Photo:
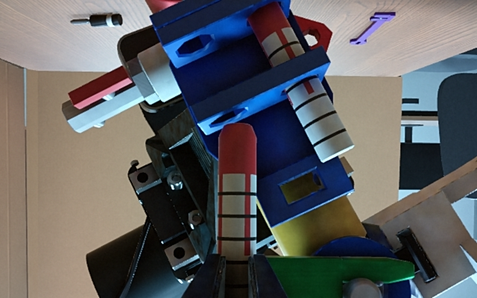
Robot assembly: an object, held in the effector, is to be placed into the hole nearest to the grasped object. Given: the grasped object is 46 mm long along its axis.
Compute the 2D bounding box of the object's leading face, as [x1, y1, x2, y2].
[221, 121, 253, 128]

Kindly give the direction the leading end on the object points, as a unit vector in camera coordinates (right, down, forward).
[0.01, -0.99, 0.15]

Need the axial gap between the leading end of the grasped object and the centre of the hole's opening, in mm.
4.1

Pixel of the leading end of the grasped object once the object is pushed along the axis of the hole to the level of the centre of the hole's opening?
(230, 110)

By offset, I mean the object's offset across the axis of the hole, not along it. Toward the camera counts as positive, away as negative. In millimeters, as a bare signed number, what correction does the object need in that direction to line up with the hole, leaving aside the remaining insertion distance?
-6.5

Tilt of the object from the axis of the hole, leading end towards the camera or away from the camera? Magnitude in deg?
2° away

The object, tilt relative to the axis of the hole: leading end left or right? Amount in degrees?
26° right

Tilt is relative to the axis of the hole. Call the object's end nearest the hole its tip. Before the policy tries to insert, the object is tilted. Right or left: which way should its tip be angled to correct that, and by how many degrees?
Left, 26 degrees

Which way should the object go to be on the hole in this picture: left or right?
left
